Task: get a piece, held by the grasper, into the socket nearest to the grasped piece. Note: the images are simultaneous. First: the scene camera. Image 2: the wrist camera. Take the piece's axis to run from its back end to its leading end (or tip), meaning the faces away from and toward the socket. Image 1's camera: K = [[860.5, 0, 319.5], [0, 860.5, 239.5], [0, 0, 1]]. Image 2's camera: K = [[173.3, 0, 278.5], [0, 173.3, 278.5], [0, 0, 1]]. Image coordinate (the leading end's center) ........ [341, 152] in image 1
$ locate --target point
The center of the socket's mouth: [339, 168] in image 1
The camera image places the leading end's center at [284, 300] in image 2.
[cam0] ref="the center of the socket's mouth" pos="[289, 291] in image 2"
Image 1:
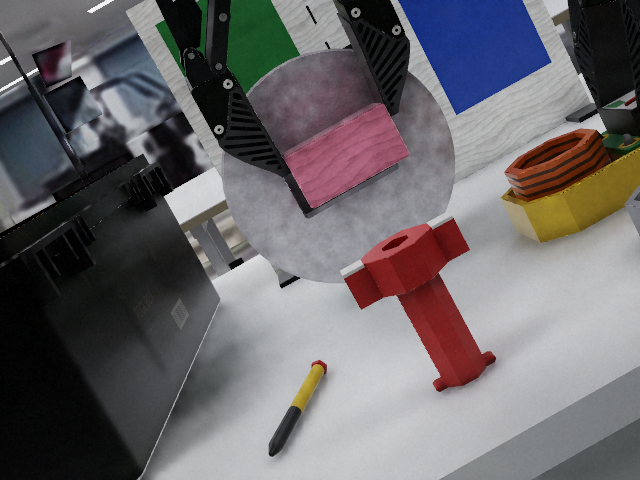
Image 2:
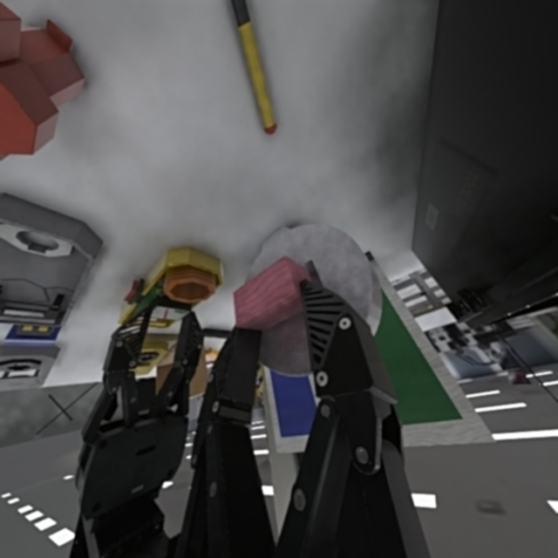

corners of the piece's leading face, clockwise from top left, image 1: [280, 153], [374, 101], [400, 151], [308, 202]
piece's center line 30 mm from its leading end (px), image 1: [346, 155]
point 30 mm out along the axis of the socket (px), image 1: [345, 173]
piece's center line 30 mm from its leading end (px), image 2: [262, 293]
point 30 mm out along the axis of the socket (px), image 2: [268, 282]
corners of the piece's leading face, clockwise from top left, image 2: [258, 299], [307, 268], [320, 302], [263, 330]
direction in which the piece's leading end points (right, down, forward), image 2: [0.63, 0.29, 0.72]
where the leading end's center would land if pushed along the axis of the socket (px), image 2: [286, 301]
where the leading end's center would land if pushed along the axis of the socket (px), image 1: [340, 152]
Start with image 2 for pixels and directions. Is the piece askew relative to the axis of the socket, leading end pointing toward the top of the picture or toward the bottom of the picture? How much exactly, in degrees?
up, 1 degree
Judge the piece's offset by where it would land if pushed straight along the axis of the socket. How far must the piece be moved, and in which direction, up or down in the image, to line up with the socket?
10 mm up
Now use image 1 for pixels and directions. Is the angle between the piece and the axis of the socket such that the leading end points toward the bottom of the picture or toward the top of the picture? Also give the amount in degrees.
down, 1 degree
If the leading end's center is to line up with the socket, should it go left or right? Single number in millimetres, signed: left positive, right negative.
1
